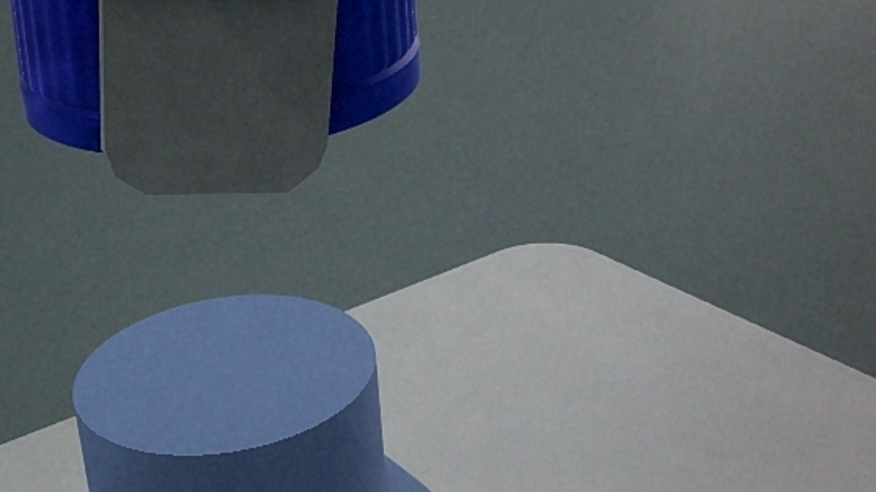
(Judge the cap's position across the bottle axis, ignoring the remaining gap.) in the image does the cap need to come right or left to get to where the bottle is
left
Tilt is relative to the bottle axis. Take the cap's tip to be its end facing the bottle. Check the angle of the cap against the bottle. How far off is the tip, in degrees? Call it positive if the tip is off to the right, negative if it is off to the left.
-2°
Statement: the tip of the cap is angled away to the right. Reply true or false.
false
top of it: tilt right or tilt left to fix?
left
